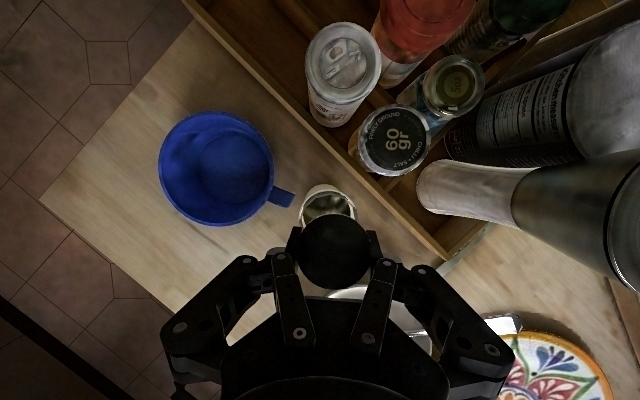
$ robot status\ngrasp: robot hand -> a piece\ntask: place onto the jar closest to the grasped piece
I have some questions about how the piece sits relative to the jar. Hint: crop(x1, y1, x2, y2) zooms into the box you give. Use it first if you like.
crop(240, 160, 440, 360)
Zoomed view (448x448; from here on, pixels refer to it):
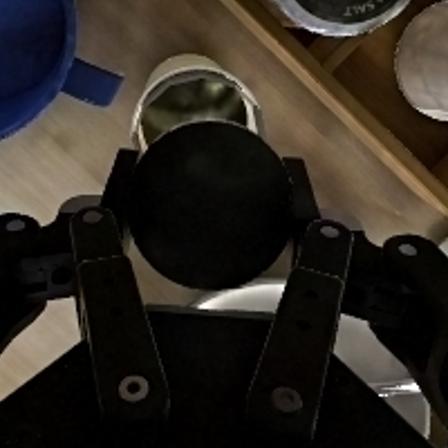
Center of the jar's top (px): (199,141)
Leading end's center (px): (209,196)
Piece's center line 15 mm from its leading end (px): (209,206)
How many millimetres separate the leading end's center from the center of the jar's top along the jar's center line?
Can't tell exactly from nearly end-on: probably 0 to 14 mm. A side view would settle it.
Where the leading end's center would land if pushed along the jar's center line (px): (208,190)
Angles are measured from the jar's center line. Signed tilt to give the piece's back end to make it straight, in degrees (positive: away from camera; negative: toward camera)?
+8°
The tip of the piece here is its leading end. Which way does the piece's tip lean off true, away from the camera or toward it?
Away
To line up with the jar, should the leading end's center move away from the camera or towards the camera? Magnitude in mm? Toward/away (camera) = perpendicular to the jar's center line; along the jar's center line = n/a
Towards, 16.9 mm
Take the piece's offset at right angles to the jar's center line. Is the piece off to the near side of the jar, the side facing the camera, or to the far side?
far
